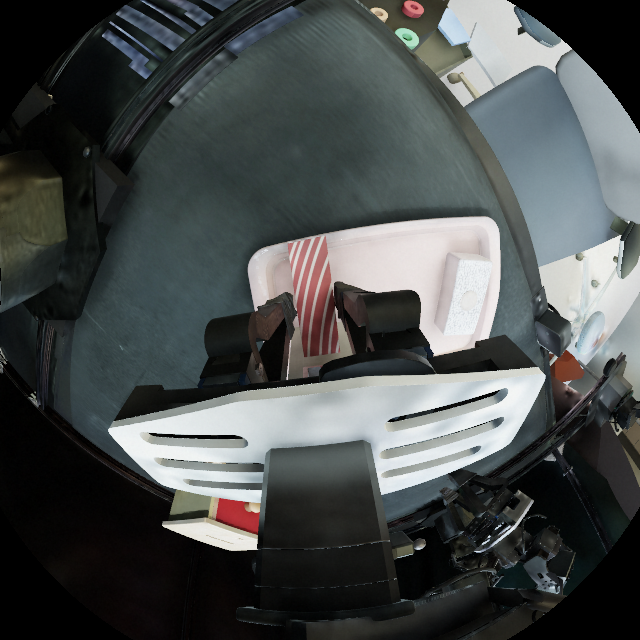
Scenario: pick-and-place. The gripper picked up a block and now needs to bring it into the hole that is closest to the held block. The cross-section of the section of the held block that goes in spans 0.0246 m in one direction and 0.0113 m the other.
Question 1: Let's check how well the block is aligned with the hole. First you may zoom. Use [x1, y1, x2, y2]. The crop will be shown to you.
[230, 230, 430, 430]
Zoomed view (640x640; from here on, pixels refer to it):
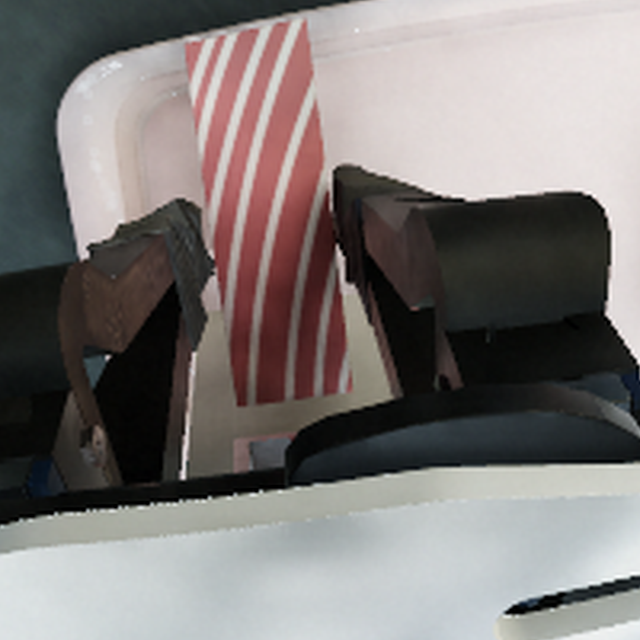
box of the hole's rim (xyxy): [248, 426, 384, 484]
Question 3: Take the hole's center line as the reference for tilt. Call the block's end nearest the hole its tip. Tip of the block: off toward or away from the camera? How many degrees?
Toward, 17°
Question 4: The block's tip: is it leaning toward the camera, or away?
toward
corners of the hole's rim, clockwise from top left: (248, 441), (375, 426), (384, 468), (248, 484)
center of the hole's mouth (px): (313, 455)
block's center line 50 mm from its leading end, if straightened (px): (265, 173)
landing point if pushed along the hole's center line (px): (297, 415)
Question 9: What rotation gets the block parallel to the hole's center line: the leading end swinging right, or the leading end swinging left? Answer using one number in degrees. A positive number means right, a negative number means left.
-1
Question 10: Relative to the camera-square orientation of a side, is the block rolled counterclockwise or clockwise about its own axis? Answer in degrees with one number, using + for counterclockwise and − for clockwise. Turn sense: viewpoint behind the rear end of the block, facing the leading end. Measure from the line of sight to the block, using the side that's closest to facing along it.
-1
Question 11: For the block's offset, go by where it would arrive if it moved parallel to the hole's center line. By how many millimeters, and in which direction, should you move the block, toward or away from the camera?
14.2 mm toward the camera
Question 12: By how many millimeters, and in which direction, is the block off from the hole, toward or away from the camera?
14.2 mm away from the camera
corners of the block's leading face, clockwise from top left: (239, 391), (348, 375), (353, 392), (237, 408)
